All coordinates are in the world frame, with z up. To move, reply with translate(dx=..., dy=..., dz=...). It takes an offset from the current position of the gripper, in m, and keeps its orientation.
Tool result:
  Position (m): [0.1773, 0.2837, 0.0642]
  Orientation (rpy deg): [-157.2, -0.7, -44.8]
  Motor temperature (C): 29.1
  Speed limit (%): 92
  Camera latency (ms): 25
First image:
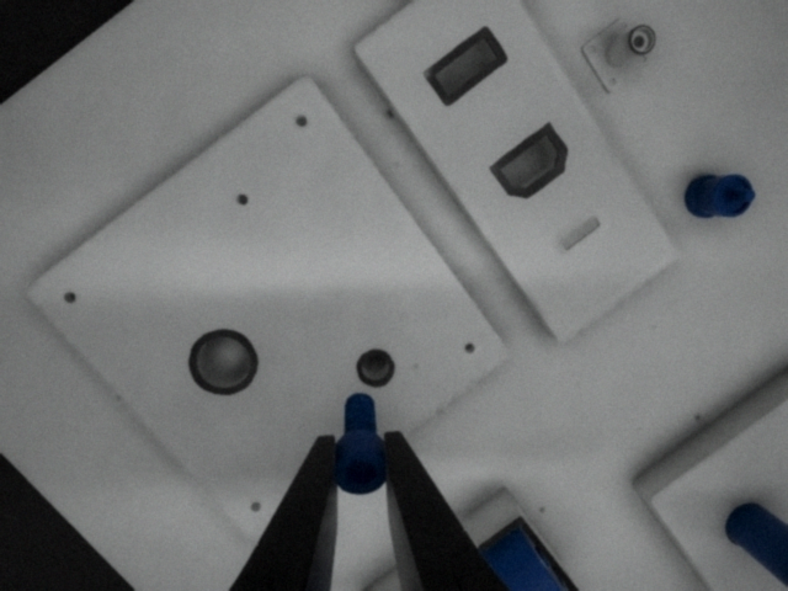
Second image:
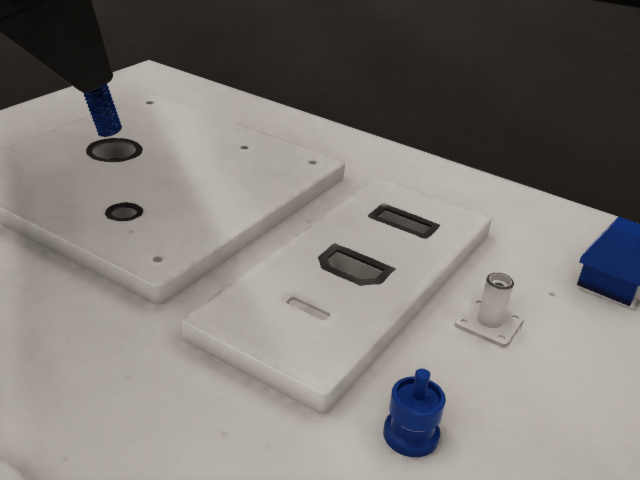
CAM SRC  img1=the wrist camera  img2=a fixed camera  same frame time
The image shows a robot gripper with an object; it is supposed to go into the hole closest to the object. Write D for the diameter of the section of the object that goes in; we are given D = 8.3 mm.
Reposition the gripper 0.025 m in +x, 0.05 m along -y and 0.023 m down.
translate(dx=0.0250, dy=-0.0500, dz=-0.0230)
